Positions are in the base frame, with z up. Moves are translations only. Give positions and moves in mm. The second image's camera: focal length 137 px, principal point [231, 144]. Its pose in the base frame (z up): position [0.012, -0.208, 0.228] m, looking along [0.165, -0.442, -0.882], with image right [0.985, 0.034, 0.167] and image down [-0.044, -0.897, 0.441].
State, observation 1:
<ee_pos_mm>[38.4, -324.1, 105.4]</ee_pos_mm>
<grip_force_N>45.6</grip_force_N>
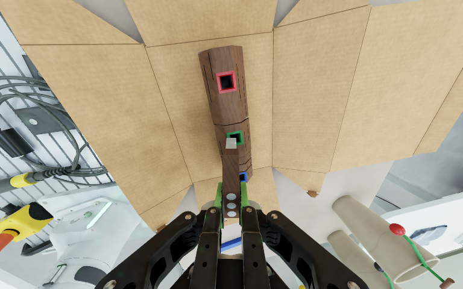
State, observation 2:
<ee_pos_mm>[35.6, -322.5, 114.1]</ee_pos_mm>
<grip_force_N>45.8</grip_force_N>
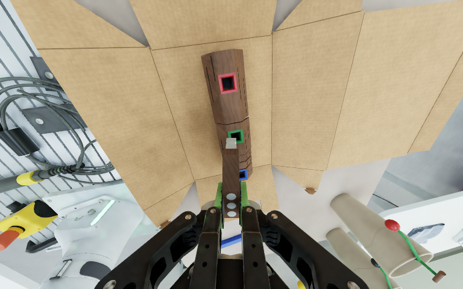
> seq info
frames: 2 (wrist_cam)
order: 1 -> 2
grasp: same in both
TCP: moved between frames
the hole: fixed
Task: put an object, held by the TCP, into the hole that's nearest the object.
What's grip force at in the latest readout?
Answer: 45.8 N

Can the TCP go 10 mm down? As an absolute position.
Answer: [35.6, -322.5, 104.1]
